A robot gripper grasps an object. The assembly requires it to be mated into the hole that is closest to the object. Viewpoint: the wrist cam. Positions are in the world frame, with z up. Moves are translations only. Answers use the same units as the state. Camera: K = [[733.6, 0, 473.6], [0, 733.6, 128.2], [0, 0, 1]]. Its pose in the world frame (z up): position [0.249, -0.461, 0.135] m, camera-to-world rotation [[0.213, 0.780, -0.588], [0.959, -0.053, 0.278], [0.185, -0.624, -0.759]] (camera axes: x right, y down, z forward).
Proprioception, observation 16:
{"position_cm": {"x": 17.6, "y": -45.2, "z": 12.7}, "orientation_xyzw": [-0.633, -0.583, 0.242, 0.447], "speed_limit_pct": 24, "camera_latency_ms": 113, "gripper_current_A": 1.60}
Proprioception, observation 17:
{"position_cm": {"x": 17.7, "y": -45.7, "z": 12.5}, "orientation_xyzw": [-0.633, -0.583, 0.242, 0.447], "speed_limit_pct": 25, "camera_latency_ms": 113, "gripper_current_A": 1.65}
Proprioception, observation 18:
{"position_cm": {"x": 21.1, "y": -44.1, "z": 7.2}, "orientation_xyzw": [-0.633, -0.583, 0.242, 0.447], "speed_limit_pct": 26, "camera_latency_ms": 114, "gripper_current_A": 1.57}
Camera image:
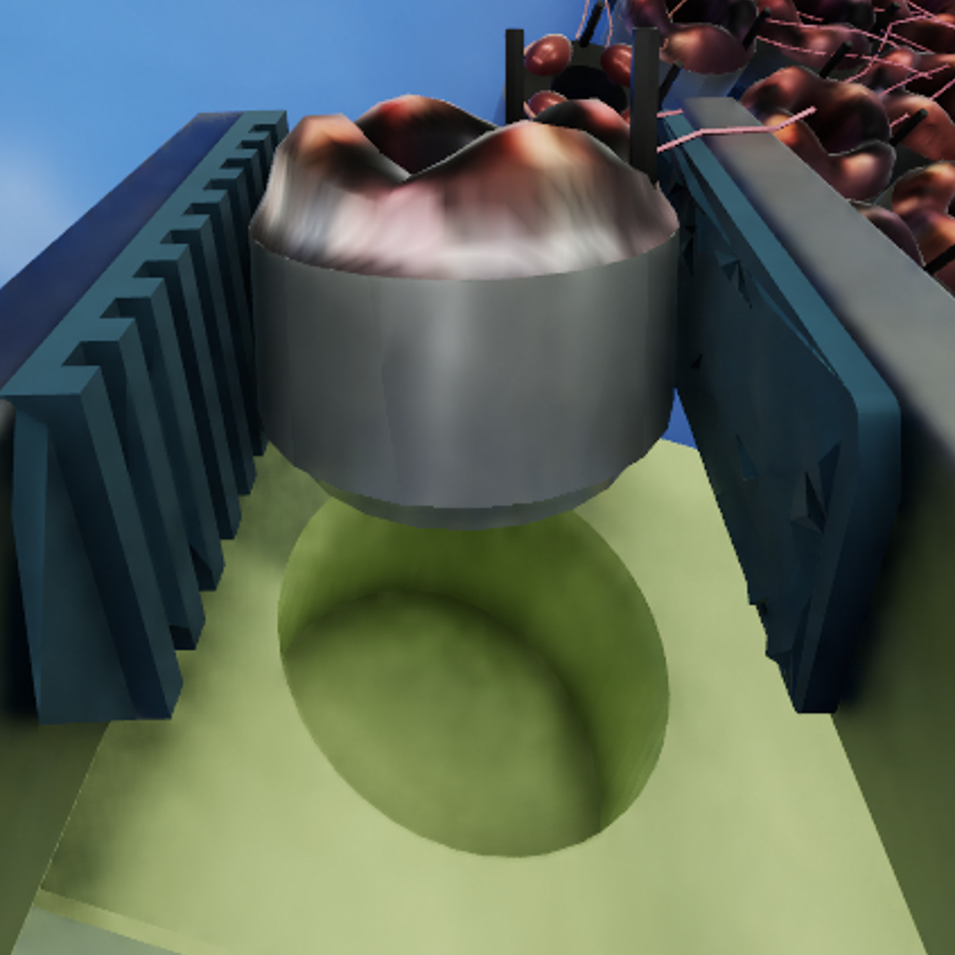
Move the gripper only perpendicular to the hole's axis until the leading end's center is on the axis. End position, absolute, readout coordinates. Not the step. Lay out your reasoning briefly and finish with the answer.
Now at {"x": 21.1, "y": -44.1, "z": 7.2}
Move by {"x": 0.4, "y": 0.5, "z": 0.1}
x: 21.1 + 0.4 = 21.5
y: -44.1 + 0.5 = -43.6
z: 7.2 + 0.1 = 7.3
Answer: {"x": 21.5, "y": -43.6, "z": 7.3}
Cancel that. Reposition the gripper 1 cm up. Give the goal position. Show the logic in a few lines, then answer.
Now at {"x": 21.1, "y": -44.1, "z": 7.2}
Move by {"x": 0.0, "y": 0.0, "z": 1.0}
x: 21.1 + 0.0 = 21.1
y: -44.1 + 0.0 = -44.1
z: 7.2 + 1.0 = 8.2
Answer: {"x": 21.1, "y": -44.1, "z": 8.2}
